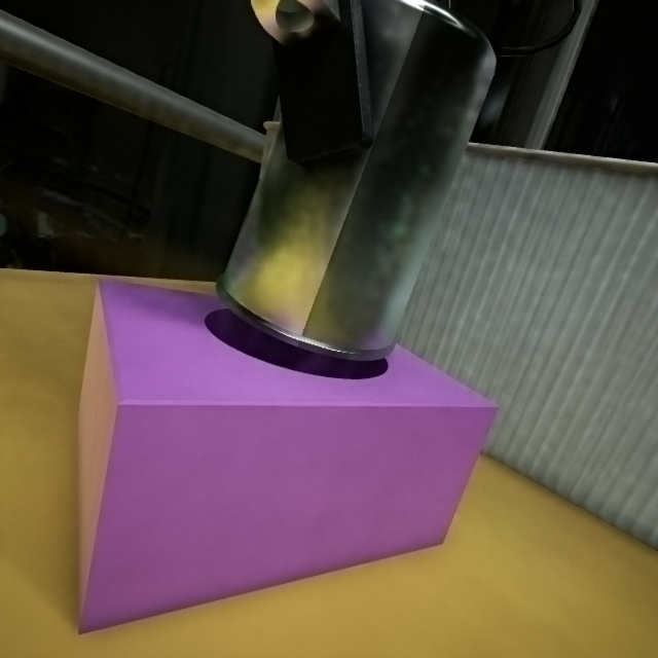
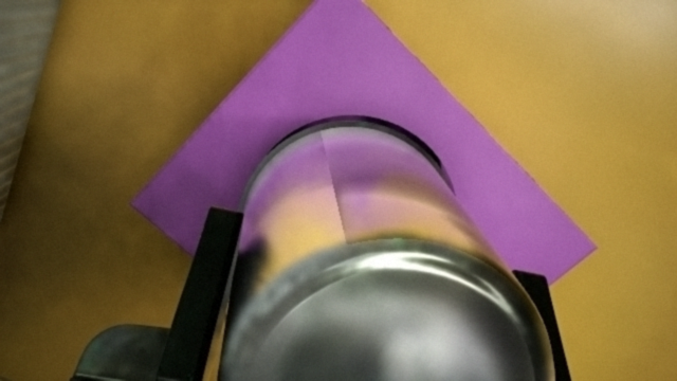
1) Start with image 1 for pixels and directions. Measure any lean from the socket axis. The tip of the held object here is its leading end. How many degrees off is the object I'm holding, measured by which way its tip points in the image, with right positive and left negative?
-4.9°
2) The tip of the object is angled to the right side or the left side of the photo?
It is angled to the left side.
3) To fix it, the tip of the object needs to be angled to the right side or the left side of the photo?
It needs to be angled to the right side.
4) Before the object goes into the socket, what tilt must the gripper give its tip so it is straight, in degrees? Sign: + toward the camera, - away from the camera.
+6.5°
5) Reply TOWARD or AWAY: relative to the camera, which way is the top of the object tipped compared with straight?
TOWARD
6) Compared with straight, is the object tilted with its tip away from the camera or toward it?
It's tilted with its tip away from the camera.
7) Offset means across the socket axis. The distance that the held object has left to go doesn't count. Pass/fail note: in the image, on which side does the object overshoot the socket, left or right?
Right
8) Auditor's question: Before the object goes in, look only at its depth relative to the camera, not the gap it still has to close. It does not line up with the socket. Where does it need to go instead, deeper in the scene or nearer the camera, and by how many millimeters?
Nearer the camera, 1 mm
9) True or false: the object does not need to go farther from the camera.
True
